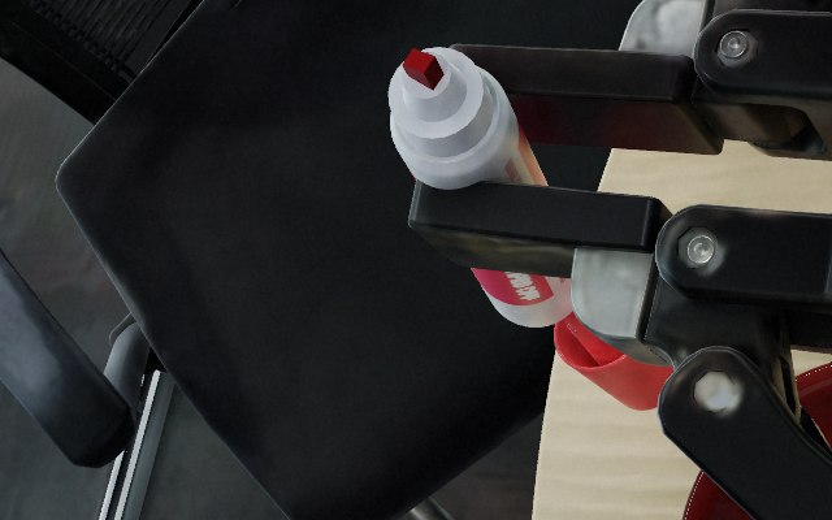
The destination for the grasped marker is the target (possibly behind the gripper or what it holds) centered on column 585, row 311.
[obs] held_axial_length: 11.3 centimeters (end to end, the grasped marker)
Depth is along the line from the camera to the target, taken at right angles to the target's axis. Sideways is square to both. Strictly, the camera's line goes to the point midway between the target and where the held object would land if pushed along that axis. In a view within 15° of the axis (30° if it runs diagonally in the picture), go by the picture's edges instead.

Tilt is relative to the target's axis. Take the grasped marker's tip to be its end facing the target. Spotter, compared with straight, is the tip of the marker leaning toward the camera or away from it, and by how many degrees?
Away from the camera, 24.8°
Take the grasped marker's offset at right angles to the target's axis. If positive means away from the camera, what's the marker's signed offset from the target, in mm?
+8.3 mm
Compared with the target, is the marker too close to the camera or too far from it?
Too far
